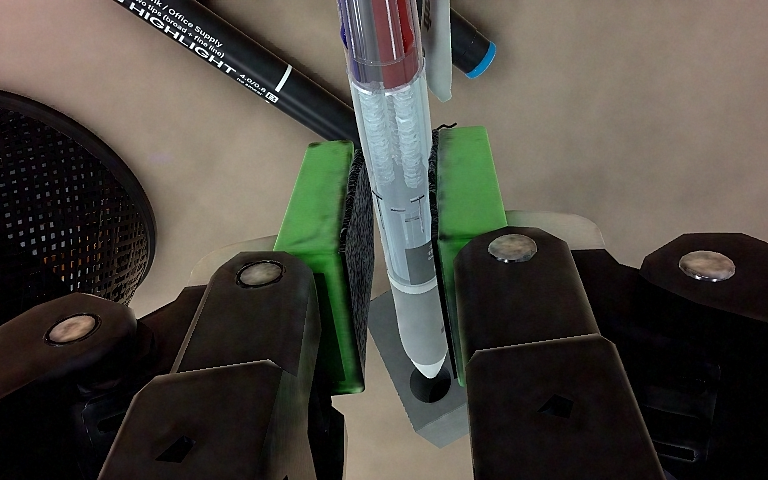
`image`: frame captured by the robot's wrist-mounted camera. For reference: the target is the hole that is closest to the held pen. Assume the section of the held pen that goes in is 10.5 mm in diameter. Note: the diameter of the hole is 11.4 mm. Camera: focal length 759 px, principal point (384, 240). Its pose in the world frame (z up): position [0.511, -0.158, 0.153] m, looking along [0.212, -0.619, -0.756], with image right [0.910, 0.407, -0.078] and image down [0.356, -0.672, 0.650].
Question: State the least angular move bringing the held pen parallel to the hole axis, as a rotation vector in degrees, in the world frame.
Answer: [8, 0, 12]
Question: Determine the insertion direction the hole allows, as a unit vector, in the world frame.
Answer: [0.63, -0.67, -0.40]
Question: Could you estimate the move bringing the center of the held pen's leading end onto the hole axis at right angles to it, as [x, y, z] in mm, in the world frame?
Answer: [-3.4, -2.2, -1.7]
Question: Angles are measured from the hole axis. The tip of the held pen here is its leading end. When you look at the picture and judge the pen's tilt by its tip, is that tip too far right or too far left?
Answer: The tip is too far left.
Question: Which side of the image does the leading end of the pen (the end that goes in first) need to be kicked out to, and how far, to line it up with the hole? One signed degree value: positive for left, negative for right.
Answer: -13°
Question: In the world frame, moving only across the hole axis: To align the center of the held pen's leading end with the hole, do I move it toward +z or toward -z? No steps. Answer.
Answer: -z
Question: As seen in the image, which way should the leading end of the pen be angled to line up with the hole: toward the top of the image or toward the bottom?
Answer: top
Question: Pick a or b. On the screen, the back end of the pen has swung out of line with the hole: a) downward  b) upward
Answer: b
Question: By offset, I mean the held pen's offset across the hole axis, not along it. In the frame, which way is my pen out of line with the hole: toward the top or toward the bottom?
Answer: bottom
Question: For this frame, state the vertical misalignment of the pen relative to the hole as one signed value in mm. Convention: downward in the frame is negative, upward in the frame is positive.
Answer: -1.6 mm
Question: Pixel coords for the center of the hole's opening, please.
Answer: (430, 381)
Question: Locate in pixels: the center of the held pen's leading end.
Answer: (430, 372)
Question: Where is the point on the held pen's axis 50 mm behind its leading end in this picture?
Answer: (415, 270)
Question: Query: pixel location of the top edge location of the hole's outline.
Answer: (429, 360)
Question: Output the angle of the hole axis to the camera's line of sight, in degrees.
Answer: 22 degrees
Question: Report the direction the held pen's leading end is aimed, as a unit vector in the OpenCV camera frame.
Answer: [0.11, 0.54, 0.84]
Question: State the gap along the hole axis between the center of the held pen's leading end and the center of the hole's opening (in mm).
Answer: 13.6 mm
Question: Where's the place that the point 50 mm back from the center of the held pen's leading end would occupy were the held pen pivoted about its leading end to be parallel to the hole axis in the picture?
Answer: (357, 302)
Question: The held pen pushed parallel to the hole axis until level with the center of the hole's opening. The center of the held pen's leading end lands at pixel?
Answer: (445, 386)
